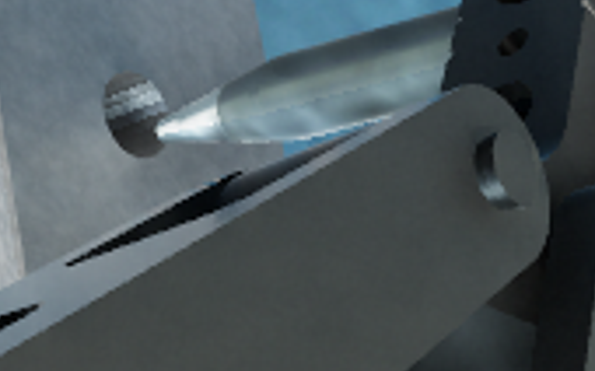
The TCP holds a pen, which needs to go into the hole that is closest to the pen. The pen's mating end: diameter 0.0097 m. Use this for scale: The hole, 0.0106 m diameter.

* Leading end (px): (165, 131)
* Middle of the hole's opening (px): (136, 114)
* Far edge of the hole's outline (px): (164, 104)
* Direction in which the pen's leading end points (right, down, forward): [-0.82, 0.25, 0.52]
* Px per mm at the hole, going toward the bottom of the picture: 8.5
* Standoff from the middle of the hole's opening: 1.3 mm
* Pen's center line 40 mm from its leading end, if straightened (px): (442, 26)
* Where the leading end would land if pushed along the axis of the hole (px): (157, 134)

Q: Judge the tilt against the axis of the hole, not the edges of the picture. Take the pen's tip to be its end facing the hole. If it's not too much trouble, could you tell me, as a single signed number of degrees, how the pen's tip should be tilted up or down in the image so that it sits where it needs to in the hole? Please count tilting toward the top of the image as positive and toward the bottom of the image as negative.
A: -3.8°

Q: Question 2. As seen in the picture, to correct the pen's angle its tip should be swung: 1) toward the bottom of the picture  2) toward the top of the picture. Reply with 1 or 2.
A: 1

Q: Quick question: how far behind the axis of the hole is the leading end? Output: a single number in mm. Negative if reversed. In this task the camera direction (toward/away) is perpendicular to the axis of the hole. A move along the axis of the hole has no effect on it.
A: 2.1

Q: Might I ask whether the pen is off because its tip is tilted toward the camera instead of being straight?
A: No

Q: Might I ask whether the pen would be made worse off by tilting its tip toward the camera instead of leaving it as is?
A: No
